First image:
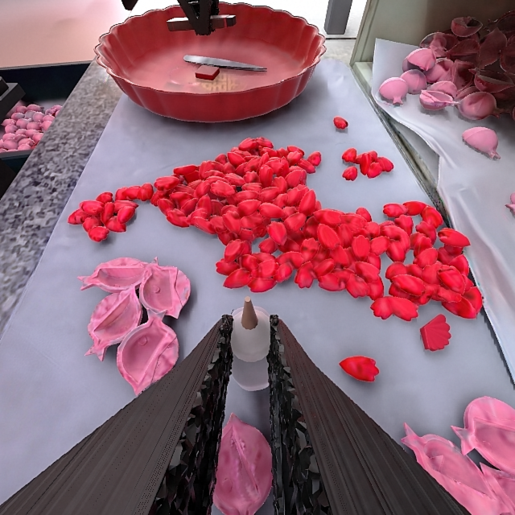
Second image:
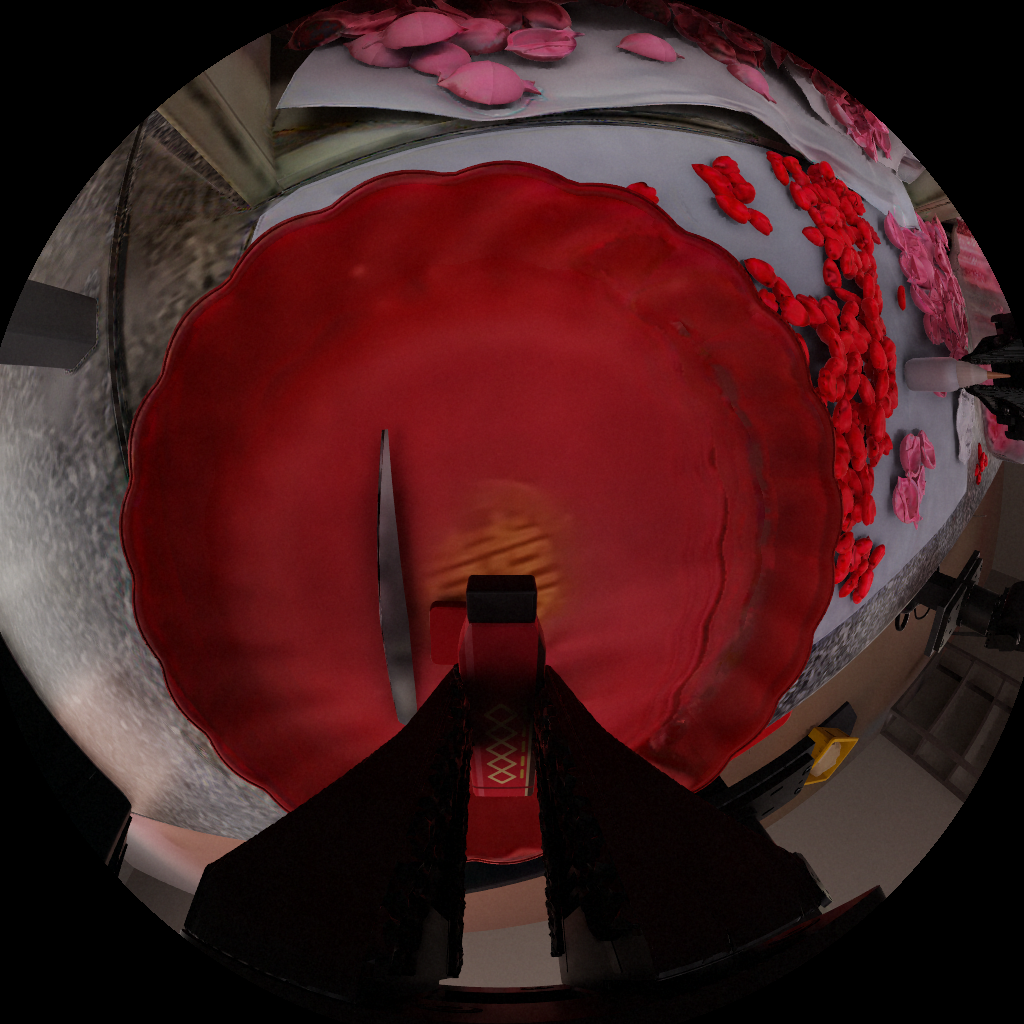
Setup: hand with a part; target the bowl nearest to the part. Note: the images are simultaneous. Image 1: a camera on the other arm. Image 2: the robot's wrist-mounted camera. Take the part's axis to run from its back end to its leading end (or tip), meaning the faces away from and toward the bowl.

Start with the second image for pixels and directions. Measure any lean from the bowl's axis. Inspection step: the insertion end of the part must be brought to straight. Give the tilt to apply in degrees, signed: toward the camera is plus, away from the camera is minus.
-6°
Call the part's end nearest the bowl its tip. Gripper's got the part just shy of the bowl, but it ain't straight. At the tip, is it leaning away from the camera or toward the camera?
Toward
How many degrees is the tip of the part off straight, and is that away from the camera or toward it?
6°, toward the camera
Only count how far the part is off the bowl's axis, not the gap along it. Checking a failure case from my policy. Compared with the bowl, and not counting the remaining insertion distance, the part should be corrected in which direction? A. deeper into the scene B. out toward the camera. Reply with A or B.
B
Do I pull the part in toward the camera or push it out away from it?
Pull it in toward the camera, 12.1 mm.
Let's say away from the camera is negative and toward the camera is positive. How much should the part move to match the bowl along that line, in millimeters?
+12.1 mm
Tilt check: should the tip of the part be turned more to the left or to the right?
left
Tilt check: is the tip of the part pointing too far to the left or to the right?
right
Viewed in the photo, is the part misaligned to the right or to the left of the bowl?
Left
